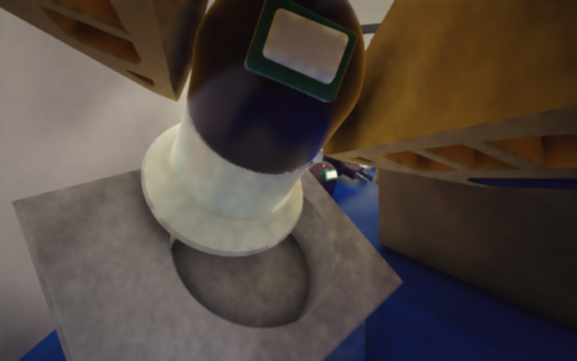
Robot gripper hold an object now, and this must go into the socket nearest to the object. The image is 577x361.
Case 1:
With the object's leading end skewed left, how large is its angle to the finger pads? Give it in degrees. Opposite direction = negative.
0.1
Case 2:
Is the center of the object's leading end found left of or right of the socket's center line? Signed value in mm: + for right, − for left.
-15.3
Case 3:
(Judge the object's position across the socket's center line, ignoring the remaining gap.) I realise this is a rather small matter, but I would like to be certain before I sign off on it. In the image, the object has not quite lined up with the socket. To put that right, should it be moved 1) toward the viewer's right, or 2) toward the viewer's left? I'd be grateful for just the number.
1
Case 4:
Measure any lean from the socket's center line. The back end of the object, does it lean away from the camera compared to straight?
No
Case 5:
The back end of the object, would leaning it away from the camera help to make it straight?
Yes
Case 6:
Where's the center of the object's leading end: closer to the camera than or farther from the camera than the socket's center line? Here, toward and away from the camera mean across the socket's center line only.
farther
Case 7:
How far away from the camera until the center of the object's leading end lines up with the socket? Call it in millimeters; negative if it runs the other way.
-11.8
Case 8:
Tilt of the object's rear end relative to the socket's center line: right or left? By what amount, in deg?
4.2 degrees right
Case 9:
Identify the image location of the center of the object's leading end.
[228, 181]
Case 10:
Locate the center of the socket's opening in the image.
[259, 238]
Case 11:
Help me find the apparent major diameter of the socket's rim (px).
170
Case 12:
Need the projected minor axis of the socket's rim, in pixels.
147
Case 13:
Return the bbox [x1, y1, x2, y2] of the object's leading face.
[141, 121, 300, 258]
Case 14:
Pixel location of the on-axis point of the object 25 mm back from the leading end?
[254, 126]
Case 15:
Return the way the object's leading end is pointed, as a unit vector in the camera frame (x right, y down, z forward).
[-0.39, 0.55, 0.74]
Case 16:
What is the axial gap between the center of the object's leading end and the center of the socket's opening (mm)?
4.4
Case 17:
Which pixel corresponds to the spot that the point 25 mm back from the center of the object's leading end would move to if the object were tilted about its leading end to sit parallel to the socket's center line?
[249, 119]
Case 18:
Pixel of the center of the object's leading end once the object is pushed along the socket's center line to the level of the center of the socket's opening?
[226, 189]
